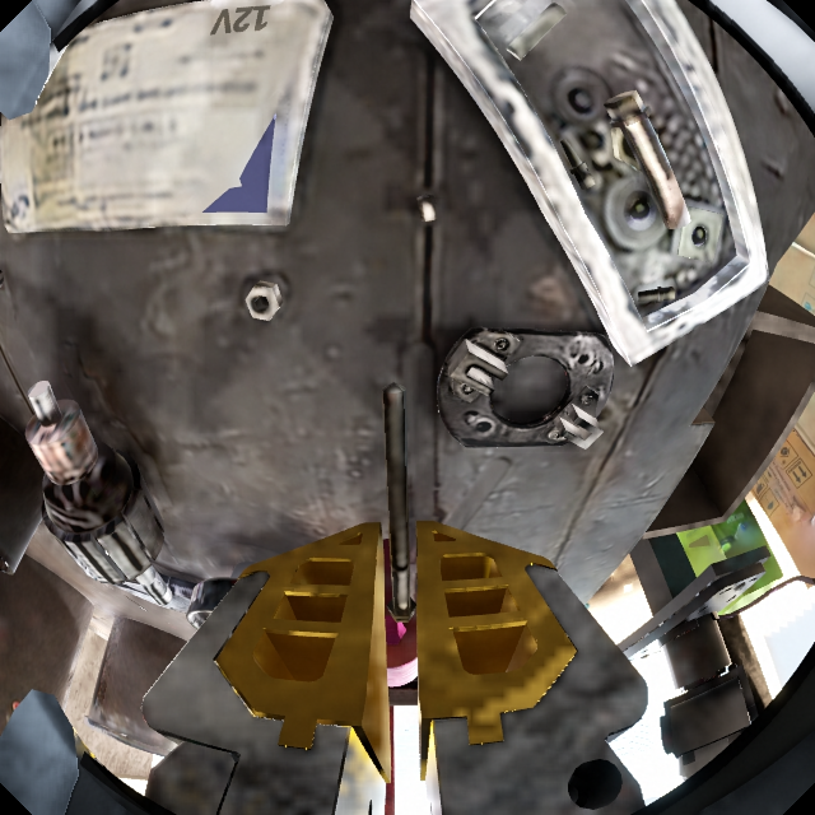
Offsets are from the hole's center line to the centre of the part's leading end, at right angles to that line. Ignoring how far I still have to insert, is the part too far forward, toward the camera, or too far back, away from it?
It's too far back.

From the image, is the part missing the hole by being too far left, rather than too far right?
No

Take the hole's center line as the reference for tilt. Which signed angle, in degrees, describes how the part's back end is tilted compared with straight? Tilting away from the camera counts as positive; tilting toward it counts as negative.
+16°

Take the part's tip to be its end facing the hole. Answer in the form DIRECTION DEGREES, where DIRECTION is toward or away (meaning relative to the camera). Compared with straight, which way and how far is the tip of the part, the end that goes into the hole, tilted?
toward 16

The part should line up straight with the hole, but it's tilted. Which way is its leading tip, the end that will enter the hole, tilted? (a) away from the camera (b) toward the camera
b
